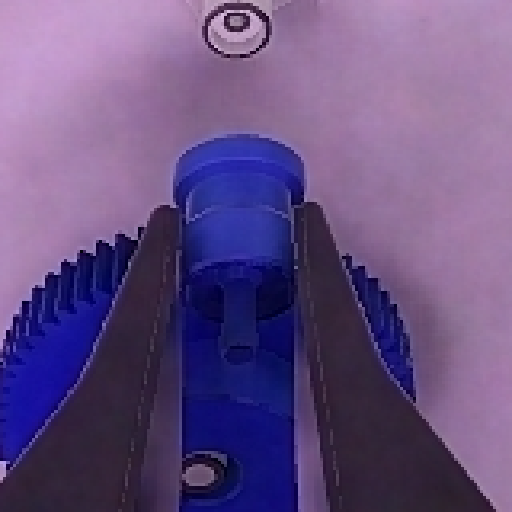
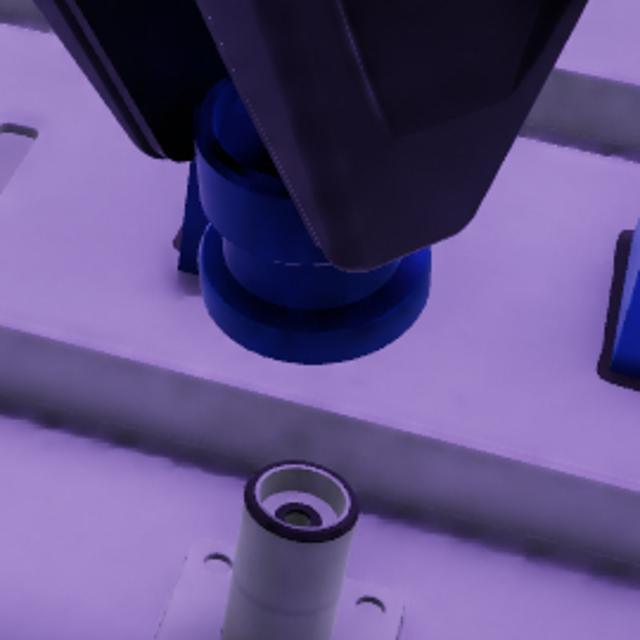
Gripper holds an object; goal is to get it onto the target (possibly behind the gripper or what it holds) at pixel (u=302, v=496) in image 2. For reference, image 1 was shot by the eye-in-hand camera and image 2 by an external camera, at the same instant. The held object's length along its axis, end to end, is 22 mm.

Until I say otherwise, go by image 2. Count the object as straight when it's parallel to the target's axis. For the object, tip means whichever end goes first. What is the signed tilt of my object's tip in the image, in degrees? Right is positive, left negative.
9°
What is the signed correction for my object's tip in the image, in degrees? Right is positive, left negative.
-9°
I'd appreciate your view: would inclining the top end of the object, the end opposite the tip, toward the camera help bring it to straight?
No
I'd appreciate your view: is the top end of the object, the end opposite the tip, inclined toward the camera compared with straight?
Yes
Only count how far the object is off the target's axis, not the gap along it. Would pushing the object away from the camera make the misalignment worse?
No
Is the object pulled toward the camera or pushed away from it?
pulled
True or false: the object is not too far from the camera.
True
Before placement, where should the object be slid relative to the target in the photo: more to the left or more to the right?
It should be slid more to the right.
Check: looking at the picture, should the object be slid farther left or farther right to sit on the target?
Farther right
